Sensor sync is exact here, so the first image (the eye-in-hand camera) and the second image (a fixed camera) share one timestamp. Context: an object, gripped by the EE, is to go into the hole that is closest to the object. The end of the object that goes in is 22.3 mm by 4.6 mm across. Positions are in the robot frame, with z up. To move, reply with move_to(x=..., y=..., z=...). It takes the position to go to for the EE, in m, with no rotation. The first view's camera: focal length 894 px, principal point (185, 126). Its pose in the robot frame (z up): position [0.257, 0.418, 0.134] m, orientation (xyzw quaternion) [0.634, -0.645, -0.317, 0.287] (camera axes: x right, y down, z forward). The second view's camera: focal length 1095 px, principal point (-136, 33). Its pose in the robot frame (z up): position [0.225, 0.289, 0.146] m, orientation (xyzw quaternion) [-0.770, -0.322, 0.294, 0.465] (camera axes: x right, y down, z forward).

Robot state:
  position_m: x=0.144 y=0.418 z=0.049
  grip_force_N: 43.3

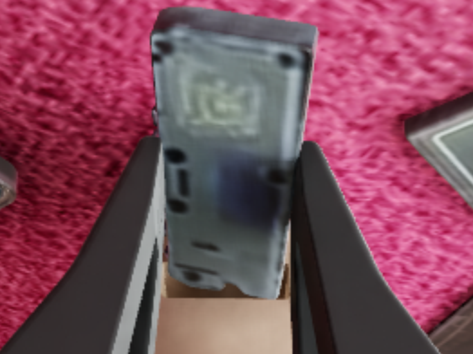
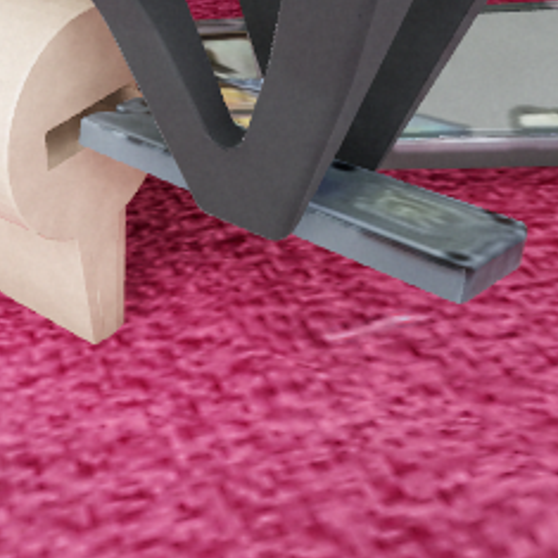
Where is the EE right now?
x=0.144 y=0.418 z=0.049
